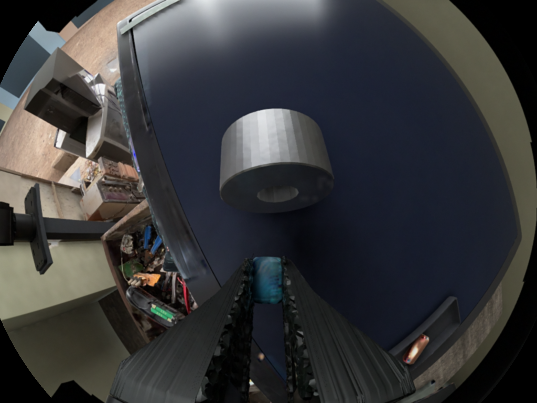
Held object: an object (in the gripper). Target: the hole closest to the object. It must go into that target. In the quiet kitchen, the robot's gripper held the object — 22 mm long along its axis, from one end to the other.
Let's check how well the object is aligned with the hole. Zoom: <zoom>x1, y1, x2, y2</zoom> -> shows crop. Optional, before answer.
<zoom>170, 170, 360, 360</zoom>
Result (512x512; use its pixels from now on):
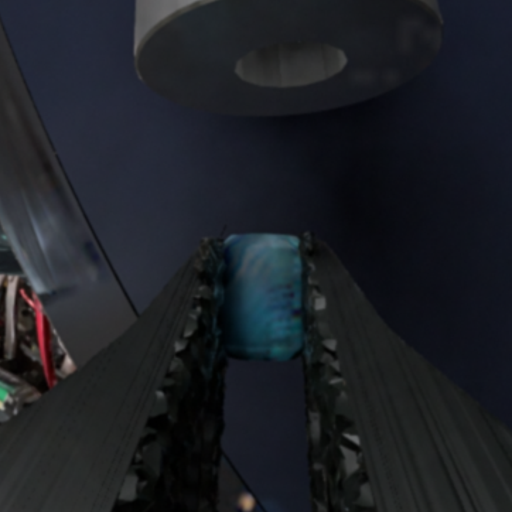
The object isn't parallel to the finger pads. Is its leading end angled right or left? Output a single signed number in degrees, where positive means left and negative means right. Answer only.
-1
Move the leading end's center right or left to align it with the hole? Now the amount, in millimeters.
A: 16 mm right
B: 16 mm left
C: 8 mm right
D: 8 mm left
C
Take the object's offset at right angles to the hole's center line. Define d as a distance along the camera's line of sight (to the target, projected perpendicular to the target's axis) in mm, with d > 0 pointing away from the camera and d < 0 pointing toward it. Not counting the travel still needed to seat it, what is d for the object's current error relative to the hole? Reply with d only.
7
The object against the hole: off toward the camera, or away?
away
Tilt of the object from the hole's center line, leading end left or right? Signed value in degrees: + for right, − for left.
5
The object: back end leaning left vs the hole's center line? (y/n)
Yes
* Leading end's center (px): (264, 237)
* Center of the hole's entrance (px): (291, 66)
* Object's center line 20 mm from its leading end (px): (262, 346)
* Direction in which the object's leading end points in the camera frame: [0.01, -0.93, 0.37]
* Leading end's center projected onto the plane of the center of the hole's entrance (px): (252, 84)
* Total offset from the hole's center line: 11 mm
